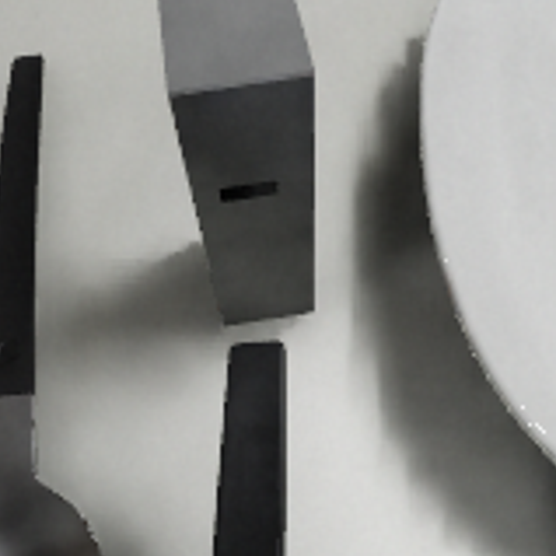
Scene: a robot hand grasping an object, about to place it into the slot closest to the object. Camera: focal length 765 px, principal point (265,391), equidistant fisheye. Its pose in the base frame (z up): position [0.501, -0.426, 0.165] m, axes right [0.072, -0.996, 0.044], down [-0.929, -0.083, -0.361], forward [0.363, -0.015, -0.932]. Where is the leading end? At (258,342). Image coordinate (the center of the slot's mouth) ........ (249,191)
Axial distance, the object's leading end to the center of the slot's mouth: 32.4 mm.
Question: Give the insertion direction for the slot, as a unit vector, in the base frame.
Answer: [0.98, 0.22, 0.00]
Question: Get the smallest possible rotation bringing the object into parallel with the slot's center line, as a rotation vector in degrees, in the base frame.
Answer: [0, -1, 11]
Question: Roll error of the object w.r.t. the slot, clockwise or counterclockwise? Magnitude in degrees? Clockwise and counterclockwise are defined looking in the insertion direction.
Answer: Can't tell exactly from this view: somewhere between 8.0° clockwise and 20.0° counterclockwise. A closer look or another angle would help.
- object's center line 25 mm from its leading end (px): (250,504)
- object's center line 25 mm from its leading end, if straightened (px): (283,504)
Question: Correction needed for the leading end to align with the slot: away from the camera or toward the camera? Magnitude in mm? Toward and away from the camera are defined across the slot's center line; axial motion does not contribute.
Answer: away, 6.4 mm
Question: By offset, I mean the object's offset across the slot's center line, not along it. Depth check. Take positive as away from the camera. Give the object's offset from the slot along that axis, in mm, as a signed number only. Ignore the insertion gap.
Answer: -6.4
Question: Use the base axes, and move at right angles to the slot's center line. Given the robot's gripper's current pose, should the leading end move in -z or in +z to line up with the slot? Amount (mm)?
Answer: -z, 6.1 mm
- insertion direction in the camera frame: [-0.15, -0.92, 0.35]
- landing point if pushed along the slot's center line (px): (231,172)
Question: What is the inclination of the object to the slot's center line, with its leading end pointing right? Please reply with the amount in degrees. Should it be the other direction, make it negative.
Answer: 10.4
